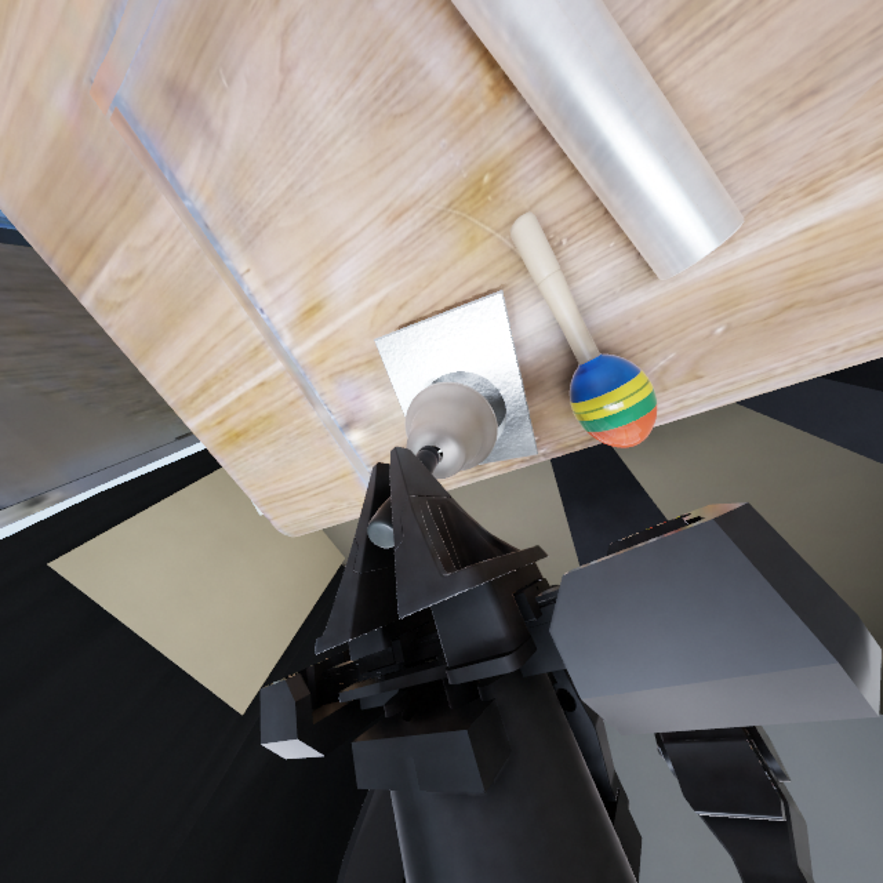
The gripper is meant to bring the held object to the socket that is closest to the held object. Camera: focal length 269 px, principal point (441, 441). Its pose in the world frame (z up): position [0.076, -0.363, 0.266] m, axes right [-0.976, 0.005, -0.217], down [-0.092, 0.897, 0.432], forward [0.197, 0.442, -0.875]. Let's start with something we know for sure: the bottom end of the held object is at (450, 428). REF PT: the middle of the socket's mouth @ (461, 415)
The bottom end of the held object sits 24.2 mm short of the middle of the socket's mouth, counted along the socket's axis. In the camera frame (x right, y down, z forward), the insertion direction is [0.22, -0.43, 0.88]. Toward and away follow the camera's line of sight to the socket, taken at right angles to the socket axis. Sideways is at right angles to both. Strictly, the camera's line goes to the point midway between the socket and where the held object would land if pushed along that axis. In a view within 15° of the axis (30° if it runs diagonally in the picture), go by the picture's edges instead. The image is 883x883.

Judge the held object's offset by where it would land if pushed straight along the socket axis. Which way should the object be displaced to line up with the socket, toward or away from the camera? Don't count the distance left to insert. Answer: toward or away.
toward
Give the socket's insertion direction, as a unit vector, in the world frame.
[0.00, 0.00, -1.00]
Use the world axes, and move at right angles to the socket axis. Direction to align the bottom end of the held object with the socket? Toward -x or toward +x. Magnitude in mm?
-x, 6 mm
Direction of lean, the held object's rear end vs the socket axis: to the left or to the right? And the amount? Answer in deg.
left, 3 deg
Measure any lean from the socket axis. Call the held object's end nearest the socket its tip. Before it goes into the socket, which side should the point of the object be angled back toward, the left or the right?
It should be angled back toward the left.
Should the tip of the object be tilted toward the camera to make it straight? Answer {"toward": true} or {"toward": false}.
{"toward": true}
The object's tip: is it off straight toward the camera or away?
Away, by 3°.
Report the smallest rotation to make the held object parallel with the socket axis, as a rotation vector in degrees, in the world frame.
[-3, -2, 0]
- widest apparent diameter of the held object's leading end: 94 px
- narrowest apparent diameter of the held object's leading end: 86 px
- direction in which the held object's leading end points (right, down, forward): [0.25, -0.37, 0.89]
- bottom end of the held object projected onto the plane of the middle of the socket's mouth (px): (455, 418)
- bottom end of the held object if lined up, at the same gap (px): (457, 425)
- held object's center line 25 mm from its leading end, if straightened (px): (443, 442)
